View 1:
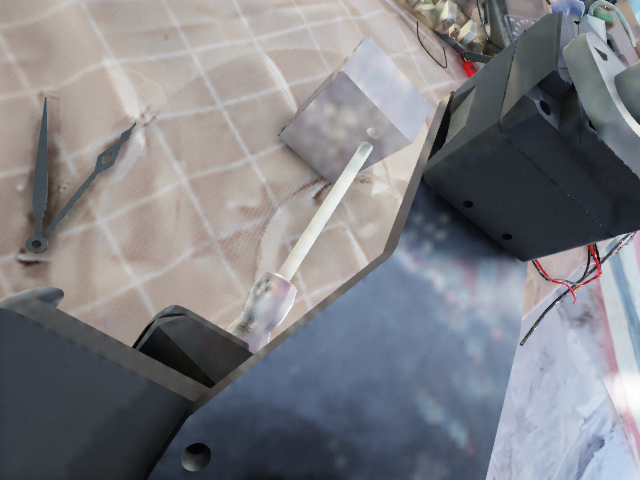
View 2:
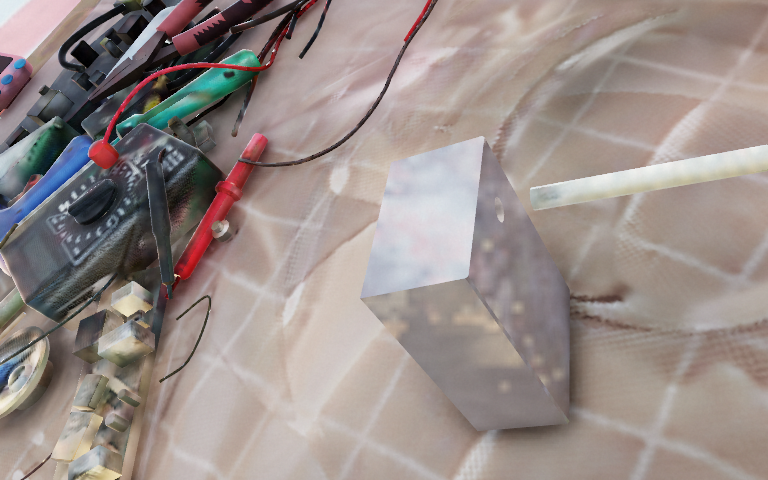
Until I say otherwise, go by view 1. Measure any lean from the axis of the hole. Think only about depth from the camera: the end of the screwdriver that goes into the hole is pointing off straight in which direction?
Toward the camera
